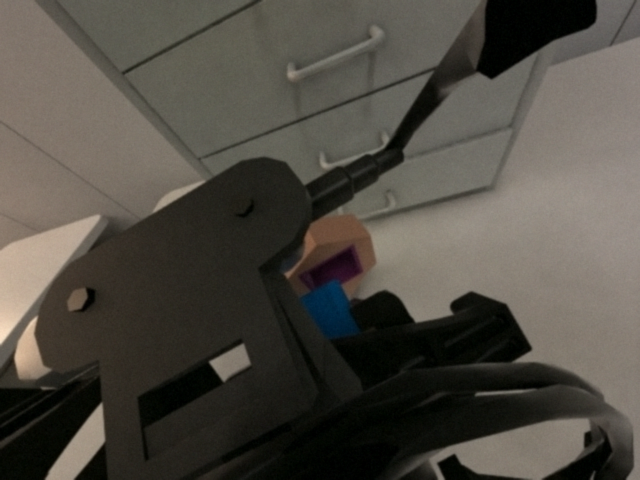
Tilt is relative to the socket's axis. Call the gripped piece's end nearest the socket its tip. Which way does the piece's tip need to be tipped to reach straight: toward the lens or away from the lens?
Away from the lens, by 5°.
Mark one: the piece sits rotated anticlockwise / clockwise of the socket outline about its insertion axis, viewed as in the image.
clockwise
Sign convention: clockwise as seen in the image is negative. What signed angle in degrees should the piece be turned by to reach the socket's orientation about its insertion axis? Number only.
5
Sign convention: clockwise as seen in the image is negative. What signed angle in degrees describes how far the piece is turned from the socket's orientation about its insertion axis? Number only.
-5
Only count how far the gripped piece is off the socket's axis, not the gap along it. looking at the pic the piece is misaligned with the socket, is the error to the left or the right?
to the left
